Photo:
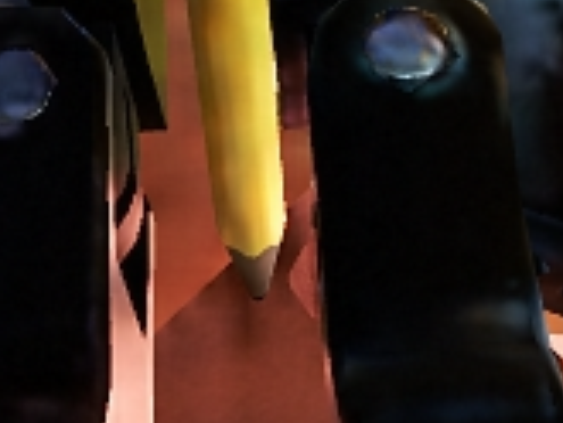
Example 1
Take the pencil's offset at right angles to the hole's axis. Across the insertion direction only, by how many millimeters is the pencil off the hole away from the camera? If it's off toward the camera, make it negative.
-1.9 mm
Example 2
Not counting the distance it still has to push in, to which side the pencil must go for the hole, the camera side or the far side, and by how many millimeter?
To the far side, 1.9 mm.
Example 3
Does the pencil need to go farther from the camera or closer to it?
Farther from the camera, by 1.9 mm.
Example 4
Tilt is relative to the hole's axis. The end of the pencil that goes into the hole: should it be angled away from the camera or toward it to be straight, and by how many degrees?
Away from the camera, 4°
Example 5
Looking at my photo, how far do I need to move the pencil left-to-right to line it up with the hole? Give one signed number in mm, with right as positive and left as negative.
+9.6 mm
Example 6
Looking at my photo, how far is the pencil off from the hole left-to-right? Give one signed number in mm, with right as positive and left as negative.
-9.6 mm
